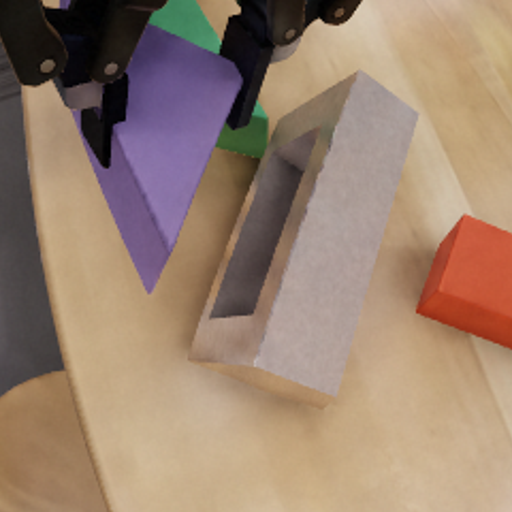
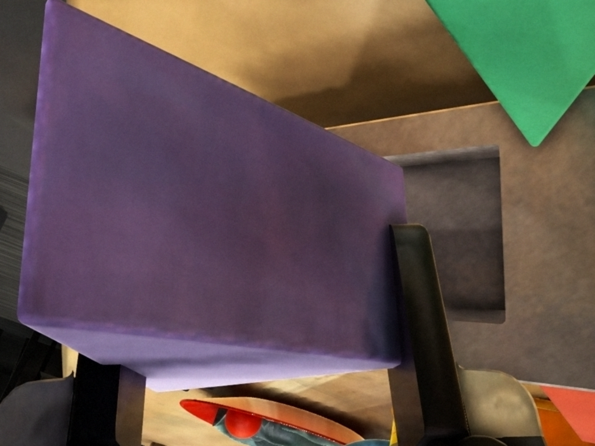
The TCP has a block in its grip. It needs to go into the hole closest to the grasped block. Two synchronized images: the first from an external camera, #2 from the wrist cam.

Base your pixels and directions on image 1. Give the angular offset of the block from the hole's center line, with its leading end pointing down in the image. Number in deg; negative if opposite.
-5
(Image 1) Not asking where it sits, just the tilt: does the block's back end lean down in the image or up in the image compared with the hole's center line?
Down
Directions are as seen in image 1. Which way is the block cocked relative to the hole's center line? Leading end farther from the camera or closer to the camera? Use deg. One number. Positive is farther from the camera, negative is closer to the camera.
-11
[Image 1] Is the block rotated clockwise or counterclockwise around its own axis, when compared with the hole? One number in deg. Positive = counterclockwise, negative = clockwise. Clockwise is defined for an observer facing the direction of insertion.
11
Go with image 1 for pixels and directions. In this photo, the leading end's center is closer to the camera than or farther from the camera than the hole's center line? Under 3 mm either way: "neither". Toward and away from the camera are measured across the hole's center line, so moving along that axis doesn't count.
Closer
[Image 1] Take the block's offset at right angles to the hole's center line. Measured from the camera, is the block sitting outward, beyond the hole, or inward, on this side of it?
Inward
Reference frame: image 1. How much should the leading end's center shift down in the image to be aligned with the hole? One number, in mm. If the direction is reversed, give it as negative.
2.4
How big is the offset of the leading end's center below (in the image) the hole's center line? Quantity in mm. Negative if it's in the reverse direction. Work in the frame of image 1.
-2.4
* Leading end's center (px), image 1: (198,178)
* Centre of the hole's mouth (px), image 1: (263,222)
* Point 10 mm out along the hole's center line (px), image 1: (240,209)
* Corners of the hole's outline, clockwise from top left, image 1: (272,151), (322,123), (253,315), (208,319)
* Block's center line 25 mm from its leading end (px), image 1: (131,149)
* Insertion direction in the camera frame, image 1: [0.71, 0.40, 0.58]
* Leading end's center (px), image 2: (267,292)
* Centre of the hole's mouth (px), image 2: (360,236)
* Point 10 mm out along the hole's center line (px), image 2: (335,237)
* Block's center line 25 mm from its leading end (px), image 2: (177,275)
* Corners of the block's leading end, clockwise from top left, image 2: (161,242), (405,165), (423,365), (157,392)
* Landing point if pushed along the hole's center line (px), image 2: (354,282)
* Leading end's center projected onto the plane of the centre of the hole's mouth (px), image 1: (276,221)
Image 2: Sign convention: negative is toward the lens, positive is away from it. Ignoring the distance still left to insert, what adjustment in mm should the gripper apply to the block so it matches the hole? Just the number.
-2.8
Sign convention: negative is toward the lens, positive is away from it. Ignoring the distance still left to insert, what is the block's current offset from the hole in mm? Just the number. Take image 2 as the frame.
2.8
